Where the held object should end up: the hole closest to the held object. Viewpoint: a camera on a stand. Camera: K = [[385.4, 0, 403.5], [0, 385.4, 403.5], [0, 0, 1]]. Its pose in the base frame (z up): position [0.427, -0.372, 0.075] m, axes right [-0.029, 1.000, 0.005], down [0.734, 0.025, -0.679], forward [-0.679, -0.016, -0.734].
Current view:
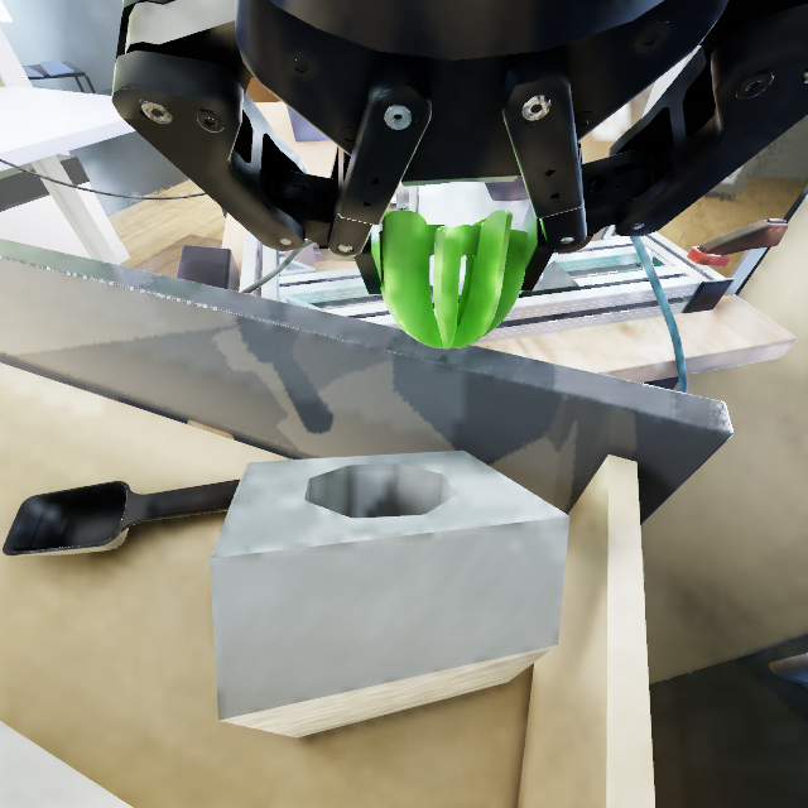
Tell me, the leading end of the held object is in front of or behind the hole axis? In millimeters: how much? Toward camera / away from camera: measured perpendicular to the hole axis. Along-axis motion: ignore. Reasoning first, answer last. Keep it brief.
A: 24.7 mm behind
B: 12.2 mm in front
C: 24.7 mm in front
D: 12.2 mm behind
Leading end at (445, 347), hole at (380, 485)
Gap along the axis ≈ 54.4 mm
Pushed straight in, it lands at (440, 468)
Its miss has a component of 19.3 px away from the viewer
Scale that way ≈ 0.78 px/mm
Offset = 19.3 / 0.78 = 24.7 mm
=> A
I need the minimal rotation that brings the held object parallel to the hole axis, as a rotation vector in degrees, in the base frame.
[0, -14, 0]
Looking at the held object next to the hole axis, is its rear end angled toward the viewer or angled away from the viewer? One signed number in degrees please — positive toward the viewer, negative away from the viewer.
+14
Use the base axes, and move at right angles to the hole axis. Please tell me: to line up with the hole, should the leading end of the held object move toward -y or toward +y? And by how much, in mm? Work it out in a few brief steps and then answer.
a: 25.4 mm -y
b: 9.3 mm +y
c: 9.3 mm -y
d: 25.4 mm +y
Move to the right ≈ -25.2 mm, along [0.01, 1.00, 0.01]
Move away from the viewer ≈ -24.6 mm, along [-0.78, 0.01, -0.63]
y: -25.2 × 1.0 + -24.6 × 0.01 = -25.4 mm
=> a
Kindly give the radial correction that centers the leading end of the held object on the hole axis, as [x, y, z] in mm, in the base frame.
[18.9, -25.5, 15.2]
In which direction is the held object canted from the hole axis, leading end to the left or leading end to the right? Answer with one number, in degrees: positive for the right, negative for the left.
0
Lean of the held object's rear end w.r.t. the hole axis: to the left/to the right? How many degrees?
0°
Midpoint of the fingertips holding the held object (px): (448, 276)
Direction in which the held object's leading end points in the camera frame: [-0.01, 0.93, 0.38]
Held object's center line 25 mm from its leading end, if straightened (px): (447, 287)
